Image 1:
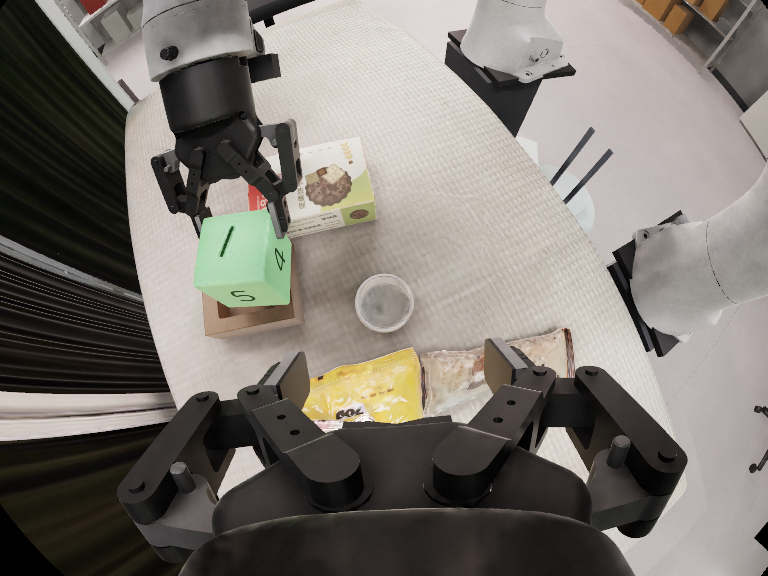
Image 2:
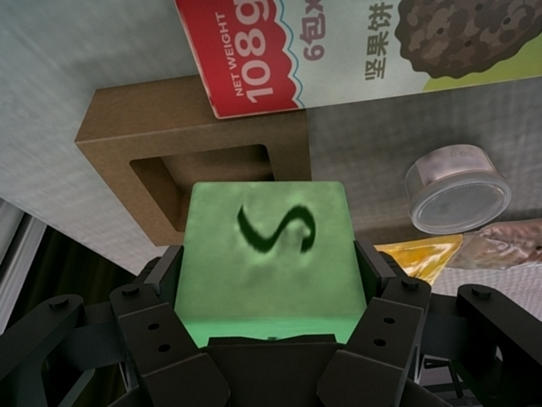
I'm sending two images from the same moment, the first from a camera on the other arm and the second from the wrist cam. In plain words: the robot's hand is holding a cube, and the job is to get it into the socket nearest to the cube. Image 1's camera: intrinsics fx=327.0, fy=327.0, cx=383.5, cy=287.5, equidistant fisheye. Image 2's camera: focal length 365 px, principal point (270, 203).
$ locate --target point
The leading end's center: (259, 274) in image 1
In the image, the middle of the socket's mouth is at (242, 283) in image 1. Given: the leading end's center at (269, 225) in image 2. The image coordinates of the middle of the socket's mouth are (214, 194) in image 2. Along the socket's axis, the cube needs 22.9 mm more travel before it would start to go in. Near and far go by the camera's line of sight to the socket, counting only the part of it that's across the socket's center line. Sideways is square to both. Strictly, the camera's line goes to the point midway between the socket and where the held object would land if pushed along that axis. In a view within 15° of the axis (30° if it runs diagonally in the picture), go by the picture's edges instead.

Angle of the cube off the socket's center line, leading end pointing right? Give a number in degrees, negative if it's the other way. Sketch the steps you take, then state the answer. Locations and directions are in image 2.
Leading end at (269, 225)
50 mm back along its center line: (271, 312)
If it were straight, that would be at (272, 316)
The difference has a component of 1.7 px left
At about 2.2 px/mm, that's 1.7 / 2.2 = 0.8 mm
Its rear end leans asin(0.8 / 50) = 1° that way, so its leading end points right
So: 1
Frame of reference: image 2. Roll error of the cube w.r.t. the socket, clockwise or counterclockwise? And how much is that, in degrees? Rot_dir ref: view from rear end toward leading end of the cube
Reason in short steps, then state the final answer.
Across its leading end, its midline runs from (202, 225) to (335, 224)
Matched to the socket, that would run from (204, 232) to (336, 217)
So it's rolled about 9° clockwise
So: Clockwise, 9°
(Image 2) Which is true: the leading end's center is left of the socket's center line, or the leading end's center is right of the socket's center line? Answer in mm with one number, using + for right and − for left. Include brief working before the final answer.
Leading end at (269, 225), socket at (214, 194)
Gap along the axis ≈ 22.9 mm
Pushed straight in, it lands at (268, 192)
Its miss has a component of 53.5 px right
Scale that way ≈ 1.73 px/mm
Offset = 53.5 / 1.73 = 30.9 mm
So: 30.9
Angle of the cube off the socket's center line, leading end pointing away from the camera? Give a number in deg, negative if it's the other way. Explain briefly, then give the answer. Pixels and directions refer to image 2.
If it were straight, the cube would be seen about 56° from end-on
It's seen about 52° from end-on
Its rear end leans 56 - 52 = 4° toward the camera, so its leading end points away from the camera
So: 4
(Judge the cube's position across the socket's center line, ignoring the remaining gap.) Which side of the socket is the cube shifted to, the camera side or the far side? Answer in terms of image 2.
The camera side, 3.7 mm.
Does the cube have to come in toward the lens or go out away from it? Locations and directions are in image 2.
out
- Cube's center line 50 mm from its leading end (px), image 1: (238, 255)
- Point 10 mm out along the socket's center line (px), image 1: (238, 281)
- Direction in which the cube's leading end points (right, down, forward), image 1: [0.05, 0.32, 0.95]
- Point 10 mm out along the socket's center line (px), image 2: (213, 208)
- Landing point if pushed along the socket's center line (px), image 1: (267, 280)
